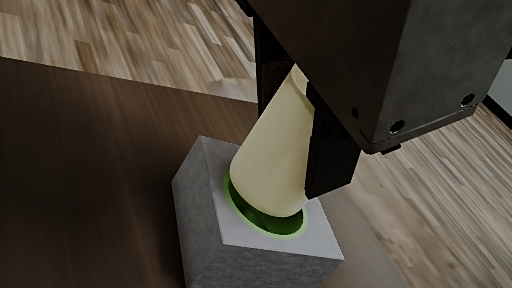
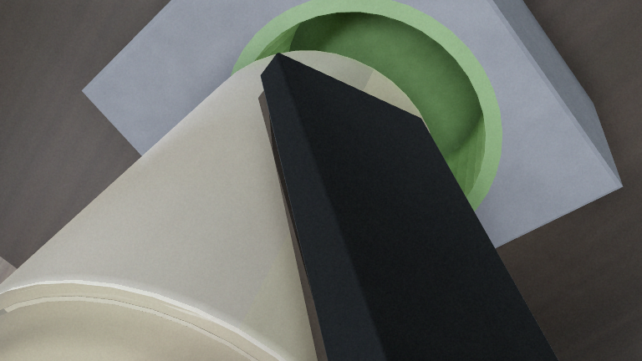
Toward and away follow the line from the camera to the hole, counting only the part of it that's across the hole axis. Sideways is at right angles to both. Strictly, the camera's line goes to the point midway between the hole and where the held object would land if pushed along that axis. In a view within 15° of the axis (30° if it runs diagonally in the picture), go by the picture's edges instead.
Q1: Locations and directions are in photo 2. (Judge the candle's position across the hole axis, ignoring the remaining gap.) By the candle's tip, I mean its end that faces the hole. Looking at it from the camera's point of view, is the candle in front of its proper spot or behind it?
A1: behind
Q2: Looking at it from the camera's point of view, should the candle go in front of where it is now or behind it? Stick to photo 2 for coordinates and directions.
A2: front
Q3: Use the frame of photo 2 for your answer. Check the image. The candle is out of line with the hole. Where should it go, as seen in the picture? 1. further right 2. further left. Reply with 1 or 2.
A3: 1
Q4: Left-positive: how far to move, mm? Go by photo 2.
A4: -4 mm
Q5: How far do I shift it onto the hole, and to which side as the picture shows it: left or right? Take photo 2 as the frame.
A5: 4 mm to the right
